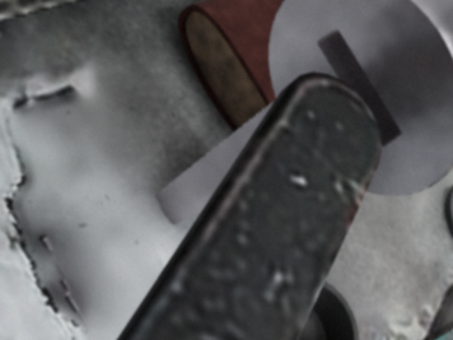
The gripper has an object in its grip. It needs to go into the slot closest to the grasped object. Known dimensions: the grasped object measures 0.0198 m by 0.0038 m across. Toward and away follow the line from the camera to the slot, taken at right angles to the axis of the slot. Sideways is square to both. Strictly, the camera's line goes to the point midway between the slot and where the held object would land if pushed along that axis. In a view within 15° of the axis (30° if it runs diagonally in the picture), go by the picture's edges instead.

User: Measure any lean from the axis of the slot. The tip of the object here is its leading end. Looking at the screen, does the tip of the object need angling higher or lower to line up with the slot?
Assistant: Lower
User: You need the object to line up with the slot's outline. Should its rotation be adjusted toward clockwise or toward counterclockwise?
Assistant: It should be adjusted toward clockwise.
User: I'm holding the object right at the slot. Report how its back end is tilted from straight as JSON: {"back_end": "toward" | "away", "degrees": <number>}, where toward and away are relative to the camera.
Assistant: {"back_end": "toward", "degrees": 7}
